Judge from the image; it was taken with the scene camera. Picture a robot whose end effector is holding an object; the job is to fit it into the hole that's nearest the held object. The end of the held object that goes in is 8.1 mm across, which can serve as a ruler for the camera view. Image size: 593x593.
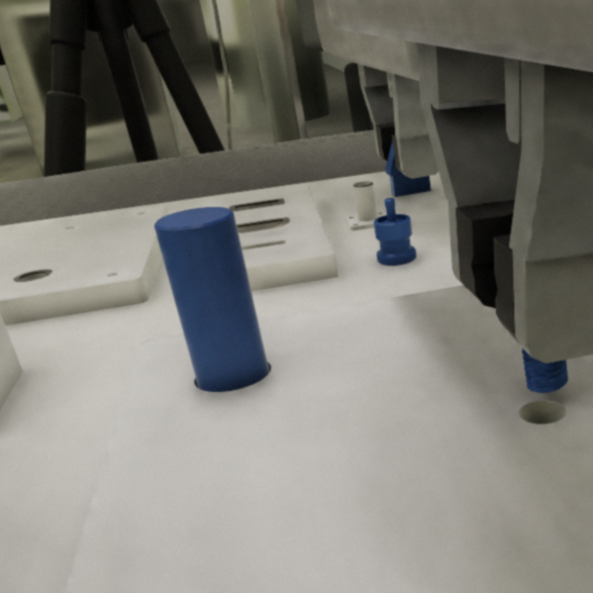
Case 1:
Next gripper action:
Tilt the object's top 4° right and 3° away from the camera, pivoting on its bottom. Shift the object 1.1 mm left and 5.0 mm towards the camera. Then guide it straight in.

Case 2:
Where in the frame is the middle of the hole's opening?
(542, 411)

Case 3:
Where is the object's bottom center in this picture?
(547, 382)

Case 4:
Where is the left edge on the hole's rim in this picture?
(519, 412)

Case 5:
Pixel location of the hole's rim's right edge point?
(566, 410)

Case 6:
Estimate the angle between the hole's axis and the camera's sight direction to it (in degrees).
60°

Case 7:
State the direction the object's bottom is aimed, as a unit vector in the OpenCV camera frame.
[0.16, 0.85, 0.49]

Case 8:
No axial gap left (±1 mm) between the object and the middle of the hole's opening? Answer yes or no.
No

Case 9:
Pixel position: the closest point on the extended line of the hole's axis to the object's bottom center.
(542, 394)

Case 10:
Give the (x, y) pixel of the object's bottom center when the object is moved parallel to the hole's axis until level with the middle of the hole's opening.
(548, 398)
